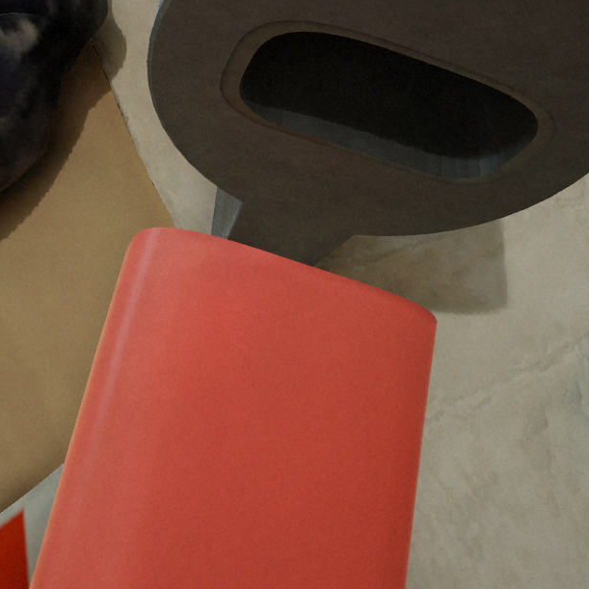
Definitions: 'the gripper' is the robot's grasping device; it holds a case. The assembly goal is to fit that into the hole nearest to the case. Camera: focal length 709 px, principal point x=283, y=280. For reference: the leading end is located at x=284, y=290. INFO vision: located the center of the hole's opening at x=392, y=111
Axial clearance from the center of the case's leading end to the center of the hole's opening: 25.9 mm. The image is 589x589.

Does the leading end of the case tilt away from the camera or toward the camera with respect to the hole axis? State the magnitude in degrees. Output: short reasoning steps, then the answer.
Leading end at x=284, y=290
30 mm back along its center line: x=238, y=523
If it were straight, that would be at x=266, y=526
The difference has a component of 0.7 px toward the camera
At about 1.62 px/mm, that's 0.7 / 1.62 = 0.4 mm
Its back end leans asin(0.4 / 30) = 1° that way, so its leading end points away from the camera
Answer: away, 1°

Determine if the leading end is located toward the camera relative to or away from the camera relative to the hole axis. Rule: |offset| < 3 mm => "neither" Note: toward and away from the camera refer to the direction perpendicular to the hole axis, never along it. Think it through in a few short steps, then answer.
Leading end at x=284, y=290, hole at x=392, y=111
Gap along the axis ≈ 25.9 mm
Pushed straight in, it lands at x=296, y=135
Its miss has a component of 26.6 px away from the camera
Scale that way ≈ 4.56 px/mm
Offset = 26.6 / 4.56 = 5.8 mm
Answer: away

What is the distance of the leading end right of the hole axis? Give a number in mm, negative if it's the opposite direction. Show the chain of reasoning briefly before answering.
Leading end at x=284, y=290, hole at x=392, y=111
Gap along the axis ≈ 25.9 mm
Pushed straight in, it lands at x=296, y=135
Its miss has a component of 94.2 px left
Scale that way ≈ 6.92 px/mm
Offset = 94.2 / 6.92 = 13.6 mm
Answer: -13.6

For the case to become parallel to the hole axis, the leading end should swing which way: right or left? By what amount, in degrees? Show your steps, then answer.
Leading end at x=284, y=290
30 mm back along its center line: x=238, y=523
If it were straight, that would be at x=266, y=526
The difference has a component of 27.3 px left
At about 8.82 px/mm, that's 27.3 / 8.82 = 3.1 mm
Its back end leans asin(3.1 / 30) = 6° that way, so its leading end points right
Answer: left, 6°

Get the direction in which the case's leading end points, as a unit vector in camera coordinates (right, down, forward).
[0.17, -0.87, 0.46]

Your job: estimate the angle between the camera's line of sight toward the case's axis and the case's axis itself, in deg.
63°
